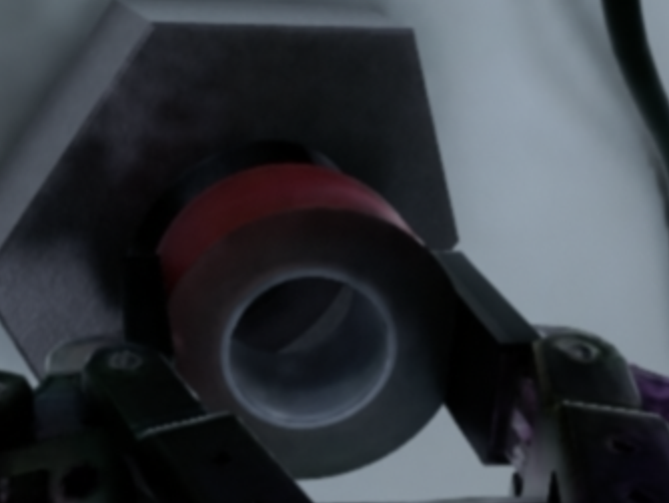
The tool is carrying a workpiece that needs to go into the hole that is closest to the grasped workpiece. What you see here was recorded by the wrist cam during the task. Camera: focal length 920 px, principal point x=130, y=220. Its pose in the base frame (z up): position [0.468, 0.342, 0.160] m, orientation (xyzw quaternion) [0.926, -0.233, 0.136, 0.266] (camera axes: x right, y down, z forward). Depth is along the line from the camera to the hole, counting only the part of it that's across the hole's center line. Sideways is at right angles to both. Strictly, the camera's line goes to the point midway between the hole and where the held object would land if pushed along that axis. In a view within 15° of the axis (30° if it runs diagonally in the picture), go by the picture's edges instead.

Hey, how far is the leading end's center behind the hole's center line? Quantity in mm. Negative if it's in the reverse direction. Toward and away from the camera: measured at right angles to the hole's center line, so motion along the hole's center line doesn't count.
0
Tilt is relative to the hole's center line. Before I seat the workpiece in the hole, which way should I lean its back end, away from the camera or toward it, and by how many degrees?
Away from the camera, by 20 degrees.
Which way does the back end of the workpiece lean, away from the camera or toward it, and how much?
Toward the camera, 20 degrees.
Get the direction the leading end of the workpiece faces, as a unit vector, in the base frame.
[0.28, -0.26, -0.93]
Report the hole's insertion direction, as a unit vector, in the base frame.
[0.00, 0.00, -1.00]
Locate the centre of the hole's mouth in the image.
x=246, y=261
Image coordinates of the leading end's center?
x=284, y=289
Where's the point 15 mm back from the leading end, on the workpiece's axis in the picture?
x=299, y=324
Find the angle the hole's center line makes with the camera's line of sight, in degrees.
42°
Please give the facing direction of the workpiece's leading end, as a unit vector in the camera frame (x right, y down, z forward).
[-0.02, -0.34, 0.94]
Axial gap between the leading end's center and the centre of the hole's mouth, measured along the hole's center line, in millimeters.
13 mm
